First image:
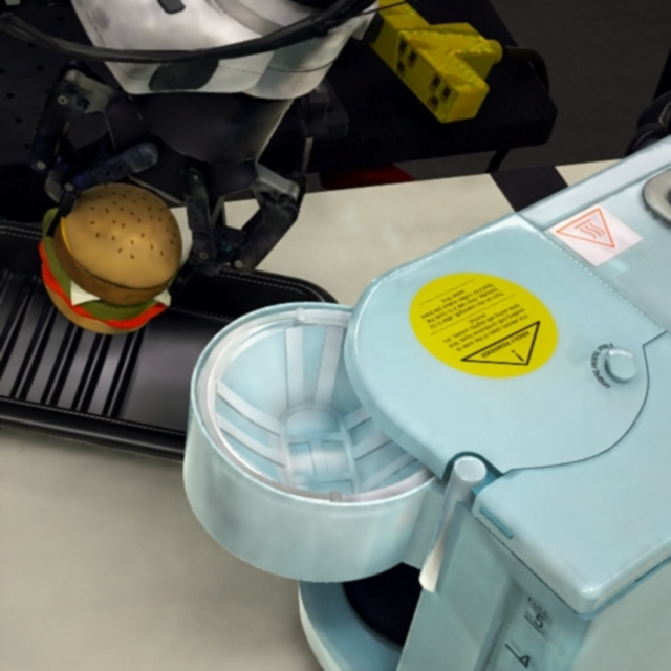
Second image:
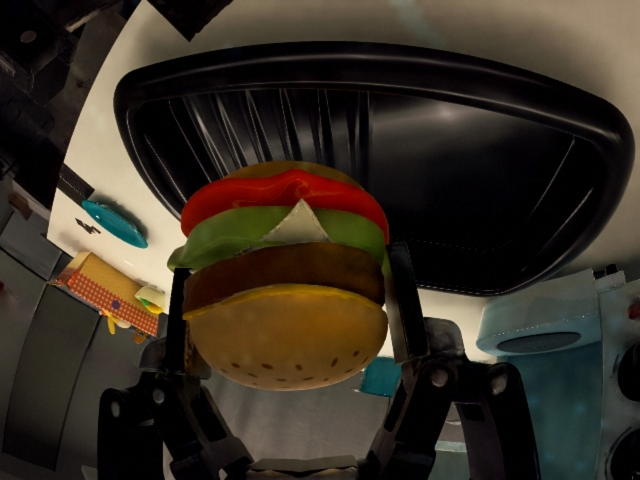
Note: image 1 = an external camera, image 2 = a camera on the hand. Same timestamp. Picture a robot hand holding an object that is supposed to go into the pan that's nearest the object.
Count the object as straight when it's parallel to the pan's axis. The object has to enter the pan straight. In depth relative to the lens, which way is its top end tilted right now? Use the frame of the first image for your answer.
Toward the lens
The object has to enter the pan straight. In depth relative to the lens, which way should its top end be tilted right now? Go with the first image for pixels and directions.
Away from the lens
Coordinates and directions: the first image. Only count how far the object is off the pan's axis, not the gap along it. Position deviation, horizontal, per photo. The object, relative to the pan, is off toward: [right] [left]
Left
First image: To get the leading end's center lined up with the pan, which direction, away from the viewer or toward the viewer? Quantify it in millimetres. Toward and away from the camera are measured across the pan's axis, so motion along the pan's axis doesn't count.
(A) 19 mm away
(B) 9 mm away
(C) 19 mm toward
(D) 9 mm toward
C
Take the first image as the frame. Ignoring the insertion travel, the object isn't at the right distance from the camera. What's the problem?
It's too far from the camera.
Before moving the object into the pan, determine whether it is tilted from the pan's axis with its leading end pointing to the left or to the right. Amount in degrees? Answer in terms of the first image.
left, 17 degrees
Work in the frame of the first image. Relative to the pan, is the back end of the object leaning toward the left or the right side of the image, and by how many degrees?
Toward the right side, 17 degrees
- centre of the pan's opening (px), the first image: (127, 334)
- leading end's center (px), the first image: (98, 285)
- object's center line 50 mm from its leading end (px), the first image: (127, 231)
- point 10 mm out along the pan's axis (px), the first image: (128, 321)
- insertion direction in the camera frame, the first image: [-0.14, 0.70, 0.70]
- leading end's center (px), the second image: (287, 219)
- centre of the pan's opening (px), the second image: (348, 213)
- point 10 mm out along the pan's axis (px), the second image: (344, 230)
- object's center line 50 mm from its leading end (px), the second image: (291, 346)
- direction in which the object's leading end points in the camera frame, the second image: [-0.08, -0.88, 0.47]
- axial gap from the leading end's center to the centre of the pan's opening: 18 mm
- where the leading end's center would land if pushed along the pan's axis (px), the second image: (299, 186)
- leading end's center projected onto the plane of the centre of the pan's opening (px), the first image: (96, 308)
